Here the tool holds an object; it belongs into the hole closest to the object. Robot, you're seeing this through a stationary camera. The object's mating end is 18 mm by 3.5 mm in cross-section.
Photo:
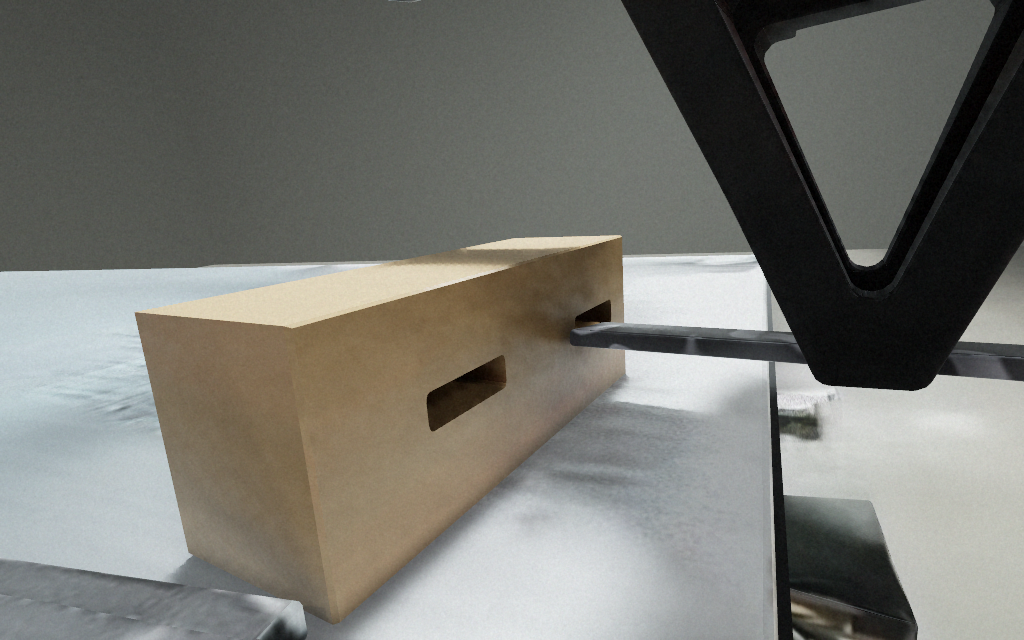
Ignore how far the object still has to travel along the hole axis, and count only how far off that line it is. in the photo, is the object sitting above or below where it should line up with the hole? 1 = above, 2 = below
2
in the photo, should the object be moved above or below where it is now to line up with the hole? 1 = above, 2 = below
1
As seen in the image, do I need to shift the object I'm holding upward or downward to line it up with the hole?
upward
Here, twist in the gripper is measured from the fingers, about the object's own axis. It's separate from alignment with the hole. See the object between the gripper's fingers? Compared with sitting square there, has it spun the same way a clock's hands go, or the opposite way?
It has spun the same way as a clock's hands, by 9°.
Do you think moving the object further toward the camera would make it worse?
Yes
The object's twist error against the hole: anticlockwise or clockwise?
The twist error is clockwise.
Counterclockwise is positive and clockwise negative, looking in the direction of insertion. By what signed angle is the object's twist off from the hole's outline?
-8°
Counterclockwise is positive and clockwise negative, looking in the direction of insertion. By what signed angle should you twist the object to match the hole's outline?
+8°
